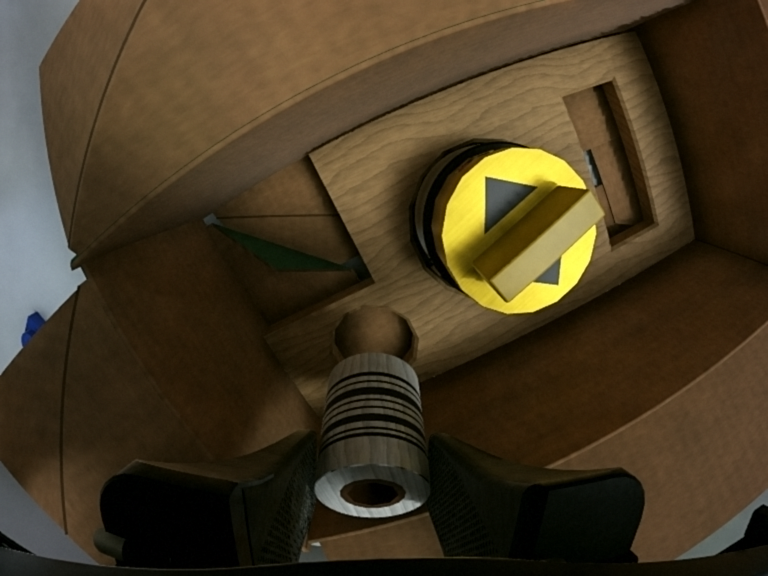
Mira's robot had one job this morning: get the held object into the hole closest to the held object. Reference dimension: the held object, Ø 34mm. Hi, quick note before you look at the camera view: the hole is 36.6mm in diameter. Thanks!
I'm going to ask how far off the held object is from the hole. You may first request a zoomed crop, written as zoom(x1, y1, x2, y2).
zoom(230, 200, 540, 510)
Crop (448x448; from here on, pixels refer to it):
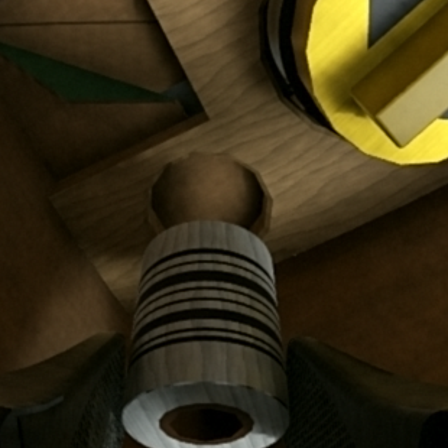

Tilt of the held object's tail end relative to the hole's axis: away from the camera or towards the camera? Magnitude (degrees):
11.4° away

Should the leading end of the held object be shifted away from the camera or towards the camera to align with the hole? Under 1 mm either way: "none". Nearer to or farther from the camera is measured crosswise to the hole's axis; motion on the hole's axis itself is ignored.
Towards

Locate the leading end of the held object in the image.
(206, 269)

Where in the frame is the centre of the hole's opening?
(207, 212)

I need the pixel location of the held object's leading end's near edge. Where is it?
(207, 219)

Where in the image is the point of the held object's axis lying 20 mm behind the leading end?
(206, 328)

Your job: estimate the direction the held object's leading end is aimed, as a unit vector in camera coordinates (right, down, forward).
[-0.02, -0.50, 0.87]

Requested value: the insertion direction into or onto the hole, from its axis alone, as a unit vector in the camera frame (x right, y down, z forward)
[-0.02, -0.31, 0.95]

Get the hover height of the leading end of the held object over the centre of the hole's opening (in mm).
28.3

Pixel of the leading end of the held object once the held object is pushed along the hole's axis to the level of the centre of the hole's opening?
(207, 218)

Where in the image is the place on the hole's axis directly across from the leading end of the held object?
(206, 262)
